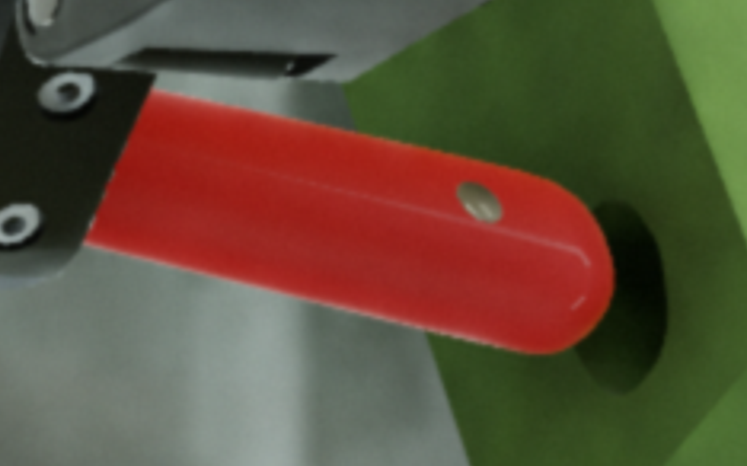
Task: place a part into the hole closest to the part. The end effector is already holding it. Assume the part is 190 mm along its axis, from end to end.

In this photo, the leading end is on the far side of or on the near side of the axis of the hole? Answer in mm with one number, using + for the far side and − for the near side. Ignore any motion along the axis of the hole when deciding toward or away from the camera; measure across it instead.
-1.5
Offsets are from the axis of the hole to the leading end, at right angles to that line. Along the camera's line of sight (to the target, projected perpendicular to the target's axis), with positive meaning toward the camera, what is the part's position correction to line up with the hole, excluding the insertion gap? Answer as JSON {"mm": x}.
{"mm": -1.5}
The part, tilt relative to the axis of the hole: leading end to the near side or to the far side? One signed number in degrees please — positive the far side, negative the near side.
0
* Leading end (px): (598, 279)
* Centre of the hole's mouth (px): (615, 296)
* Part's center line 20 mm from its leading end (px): (412, 235)
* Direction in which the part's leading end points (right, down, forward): [0.84, 0.17, 0.51]
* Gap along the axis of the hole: 3.3 mm
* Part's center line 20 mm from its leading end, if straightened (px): (411, 234)
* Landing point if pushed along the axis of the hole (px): (628, 286)
